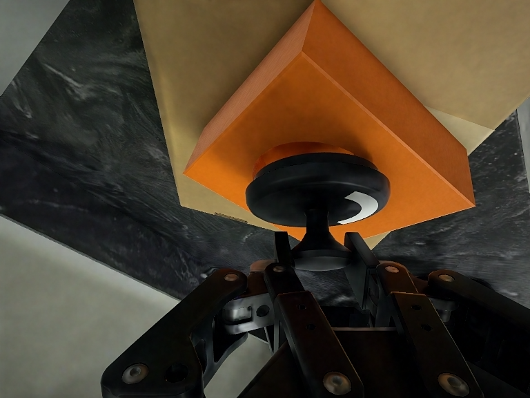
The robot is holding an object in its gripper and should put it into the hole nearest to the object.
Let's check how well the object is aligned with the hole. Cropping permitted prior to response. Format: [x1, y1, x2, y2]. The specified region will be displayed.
[200, 40, 510, 350]
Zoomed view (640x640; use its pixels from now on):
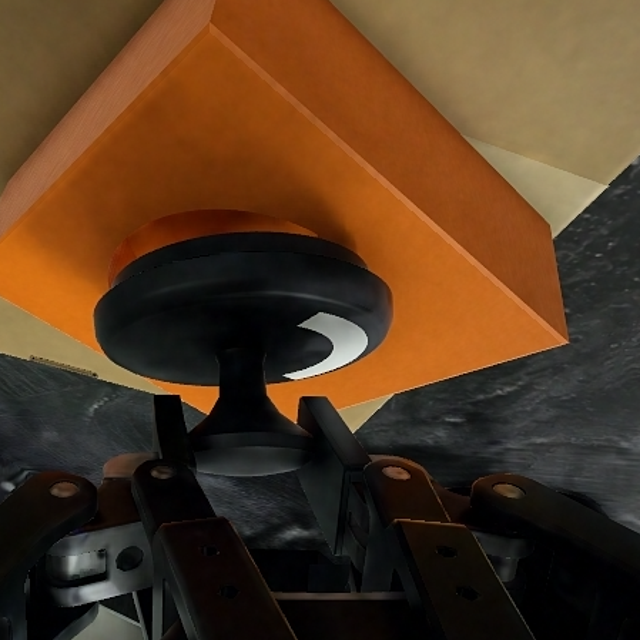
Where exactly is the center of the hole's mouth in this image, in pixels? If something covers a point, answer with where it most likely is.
(232, 301)
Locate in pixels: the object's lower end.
(236, 293)
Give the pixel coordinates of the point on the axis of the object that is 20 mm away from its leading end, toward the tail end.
(241, 365)
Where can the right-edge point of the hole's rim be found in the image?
(364, 324)
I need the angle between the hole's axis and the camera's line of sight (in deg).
53.6
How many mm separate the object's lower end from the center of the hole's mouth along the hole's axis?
11 mm
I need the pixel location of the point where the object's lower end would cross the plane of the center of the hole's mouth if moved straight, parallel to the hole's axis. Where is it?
(242, 263)
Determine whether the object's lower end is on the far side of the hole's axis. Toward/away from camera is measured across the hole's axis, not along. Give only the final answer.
no
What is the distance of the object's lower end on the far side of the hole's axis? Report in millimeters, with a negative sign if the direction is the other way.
-18
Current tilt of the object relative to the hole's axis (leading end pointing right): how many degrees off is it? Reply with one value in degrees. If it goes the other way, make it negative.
-12.3
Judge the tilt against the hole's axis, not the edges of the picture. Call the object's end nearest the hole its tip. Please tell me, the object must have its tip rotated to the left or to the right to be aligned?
To the right.
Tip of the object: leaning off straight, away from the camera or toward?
Toward
